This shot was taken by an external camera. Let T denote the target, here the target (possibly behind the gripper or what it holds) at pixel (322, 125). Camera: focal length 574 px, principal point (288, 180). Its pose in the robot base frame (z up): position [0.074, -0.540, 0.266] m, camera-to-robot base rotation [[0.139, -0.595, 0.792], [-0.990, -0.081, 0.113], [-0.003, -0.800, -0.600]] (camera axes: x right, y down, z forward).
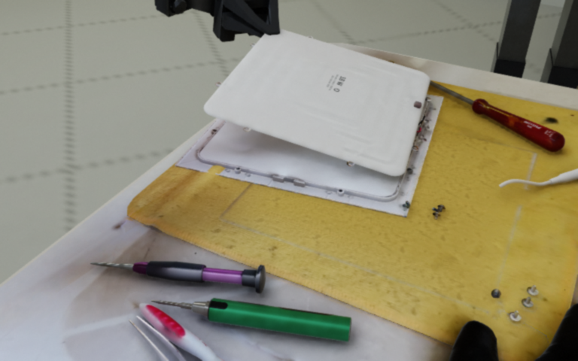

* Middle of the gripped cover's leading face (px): (327, 92)
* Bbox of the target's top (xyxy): [185, 69, 437, 206]
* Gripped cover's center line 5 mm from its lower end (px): (328, 88)
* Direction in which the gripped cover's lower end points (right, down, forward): [-0.15, 0.73, 0.67]
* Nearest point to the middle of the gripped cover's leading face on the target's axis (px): (323, 102)
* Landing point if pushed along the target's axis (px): (326, 115)
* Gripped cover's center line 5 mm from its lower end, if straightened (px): (327, 88)

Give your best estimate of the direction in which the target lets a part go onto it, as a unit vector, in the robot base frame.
[0.00, 0.00, -1.00]

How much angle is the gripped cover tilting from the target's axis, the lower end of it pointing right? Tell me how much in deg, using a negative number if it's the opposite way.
-9.2

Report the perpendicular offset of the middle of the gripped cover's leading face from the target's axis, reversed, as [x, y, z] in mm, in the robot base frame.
[-21.4, 2.3, 0.0]

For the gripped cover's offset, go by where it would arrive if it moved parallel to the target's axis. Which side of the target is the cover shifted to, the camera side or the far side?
The far side, 21.1 mm.

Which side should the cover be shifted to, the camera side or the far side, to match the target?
The camera side, 21.1 mm.

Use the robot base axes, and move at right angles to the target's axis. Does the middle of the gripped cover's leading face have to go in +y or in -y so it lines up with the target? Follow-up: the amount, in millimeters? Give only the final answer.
+y, 2.3 mm

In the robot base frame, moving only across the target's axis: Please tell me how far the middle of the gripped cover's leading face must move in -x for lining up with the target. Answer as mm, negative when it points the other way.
21.4

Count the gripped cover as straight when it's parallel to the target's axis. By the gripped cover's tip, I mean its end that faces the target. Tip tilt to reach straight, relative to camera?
4.9° toward the camera.

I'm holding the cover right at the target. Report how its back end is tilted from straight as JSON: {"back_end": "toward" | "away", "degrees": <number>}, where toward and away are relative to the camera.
{"back_end": "toward", "degrees": 4.9}

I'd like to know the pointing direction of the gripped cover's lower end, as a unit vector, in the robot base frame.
[0.07, 0.17, -0.98]

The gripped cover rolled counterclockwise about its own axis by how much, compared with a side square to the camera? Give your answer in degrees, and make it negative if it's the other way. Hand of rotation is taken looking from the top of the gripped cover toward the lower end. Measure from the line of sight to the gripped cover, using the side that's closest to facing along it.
-8.8
